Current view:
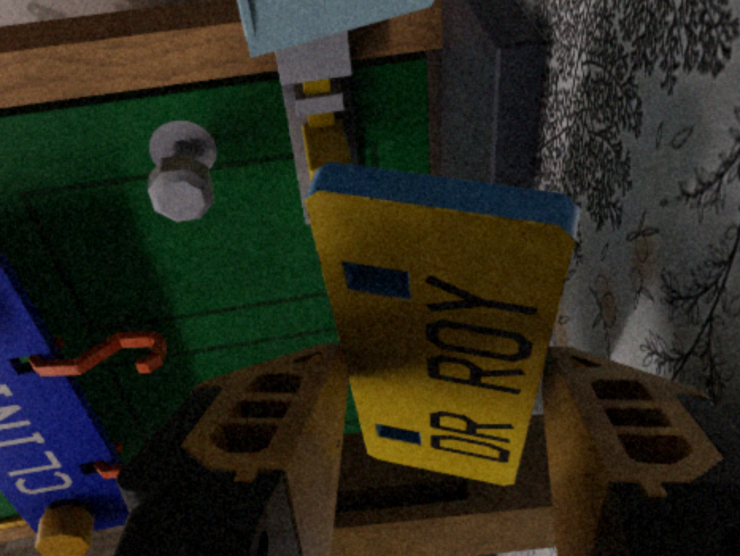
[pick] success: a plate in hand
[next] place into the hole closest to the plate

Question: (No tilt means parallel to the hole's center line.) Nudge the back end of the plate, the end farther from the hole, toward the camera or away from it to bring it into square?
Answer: Away from it
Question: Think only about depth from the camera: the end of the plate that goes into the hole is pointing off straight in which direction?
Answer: Away from the camera
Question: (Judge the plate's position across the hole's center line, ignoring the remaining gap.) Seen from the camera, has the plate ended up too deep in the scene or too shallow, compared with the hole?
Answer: Too shallow
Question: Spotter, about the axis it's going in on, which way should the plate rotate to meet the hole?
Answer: Counterclockwise
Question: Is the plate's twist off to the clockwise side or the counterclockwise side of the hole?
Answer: clockwise
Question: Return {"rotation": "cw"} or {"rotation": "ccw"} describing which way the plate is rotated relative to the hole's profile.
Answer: {"rotation": "cw"}
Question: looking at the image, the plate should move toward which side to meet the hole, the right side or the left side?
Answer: the left side
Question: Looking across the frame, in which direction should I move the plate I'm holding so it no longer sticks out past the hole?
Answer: To the left.
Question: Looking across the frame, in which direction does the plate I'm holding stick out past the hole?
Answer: To the right.
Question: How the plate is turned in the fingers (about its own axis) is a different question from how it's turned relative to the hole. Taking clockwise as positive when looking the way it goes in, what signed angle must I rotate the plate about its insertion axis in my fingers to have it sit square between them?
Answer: -11°
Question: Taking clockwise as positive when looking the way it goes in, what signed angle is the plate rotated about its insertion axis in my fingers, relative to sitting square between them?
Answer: 11°
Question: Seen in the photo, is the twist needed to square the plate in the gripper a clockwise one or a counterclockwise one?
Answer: It's a counterclockwise twist.
